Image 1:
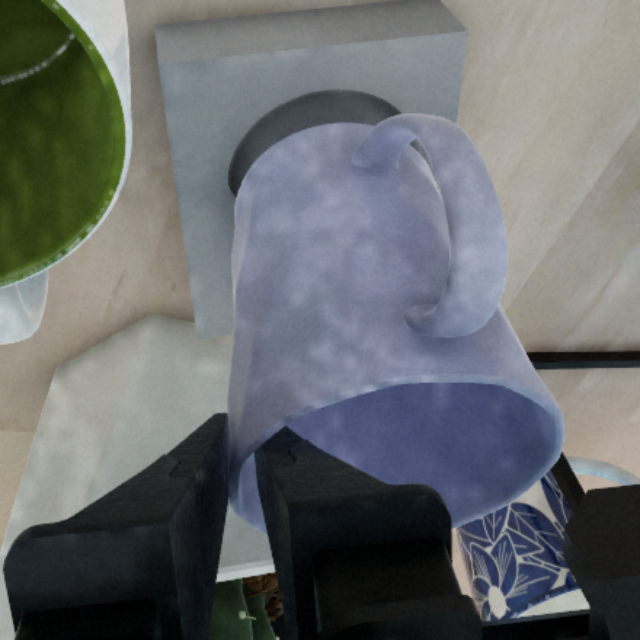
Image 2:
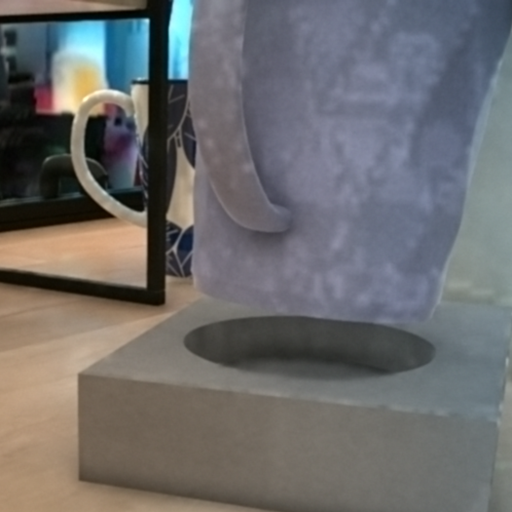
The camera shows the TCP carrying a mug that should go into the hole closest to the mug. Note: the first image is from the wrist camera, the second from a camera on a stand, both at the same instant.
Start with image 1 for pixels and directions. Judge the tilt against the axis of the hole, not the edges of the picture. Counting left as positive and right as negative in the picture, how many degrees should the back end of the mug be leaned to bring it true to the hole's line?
-6°

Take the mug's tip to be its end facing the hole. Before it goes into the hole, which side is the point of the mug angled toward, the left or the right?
It's angled toward the right.

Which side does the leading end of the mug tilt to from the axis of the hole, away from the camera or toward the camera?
Toward

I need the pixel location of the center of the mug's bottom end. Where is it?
(333, 198)

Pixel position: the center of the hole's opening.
(325, 175)

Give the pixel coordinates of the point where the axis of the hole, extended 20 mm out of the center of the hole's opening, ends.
(338, 209)

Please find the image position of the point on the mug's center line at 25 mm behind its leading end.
(345, 250)

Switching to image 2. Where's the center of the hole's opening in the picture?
(307, 343)

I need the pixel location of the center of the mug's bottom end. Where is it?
(310, 299)

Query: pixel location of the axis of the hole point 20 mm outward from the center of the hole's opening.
(311, 275)

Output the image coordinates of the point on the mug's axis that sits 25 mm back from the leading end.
(323, 212)

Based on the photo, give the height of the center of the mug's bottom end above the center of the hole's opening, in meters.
0.013 m

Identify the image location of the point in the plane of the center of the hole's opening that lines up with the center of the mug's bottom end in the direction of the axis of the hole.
(308, 342)

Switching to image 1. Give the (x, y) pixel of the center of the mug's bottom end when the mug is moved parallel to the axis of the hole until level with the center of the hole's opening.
(325, 177)

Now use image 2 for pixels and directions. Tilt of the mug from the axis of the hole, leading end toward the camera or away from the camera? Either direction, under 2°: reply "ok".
Toward
